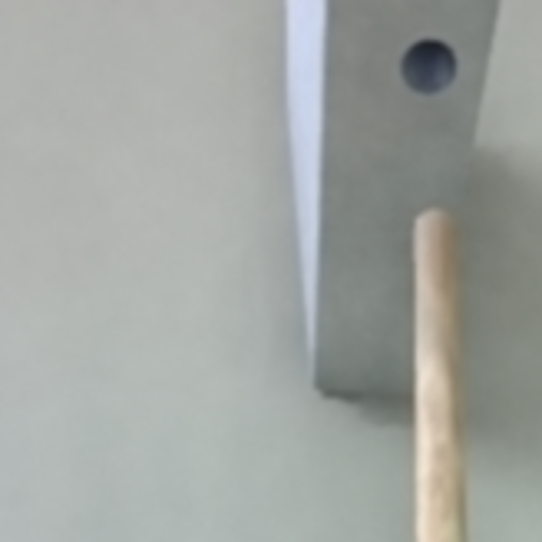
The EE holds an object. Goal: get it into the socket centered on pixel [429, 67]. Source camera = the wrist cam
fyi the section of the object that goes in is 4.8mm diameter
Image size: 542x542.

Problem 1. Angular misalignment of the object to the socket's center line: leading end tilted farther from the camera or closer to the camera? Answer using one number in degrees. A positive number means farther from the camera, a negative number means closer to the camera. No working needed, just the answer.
-1

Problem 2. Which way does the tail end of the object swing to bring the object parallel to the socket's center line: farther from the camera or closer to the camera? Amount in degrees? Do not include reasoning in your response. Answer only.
1° closer

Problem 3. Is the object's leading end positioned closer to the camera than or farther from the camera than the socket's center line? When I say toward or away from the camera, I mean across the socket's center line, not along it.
Farther

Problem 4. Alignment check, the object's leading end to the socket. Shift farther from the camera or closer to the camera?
Closer

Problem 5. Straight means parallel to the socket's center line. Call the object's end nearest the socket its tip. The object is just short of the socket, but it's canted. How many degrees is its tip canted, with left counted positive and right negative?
-4°
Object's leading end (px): (435, 224)
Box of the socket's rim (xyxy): [400, 38, 457, 94]
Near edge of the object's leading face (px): (433, 207)
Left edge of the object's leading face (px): (415, 225)

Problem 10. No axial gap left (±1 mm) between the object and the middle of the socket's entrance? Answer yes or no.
No
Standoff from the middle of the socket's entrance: 0.8 cm
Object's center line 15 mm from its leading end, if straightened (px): (447, 362)
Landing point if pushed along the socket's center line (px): (428, 149)
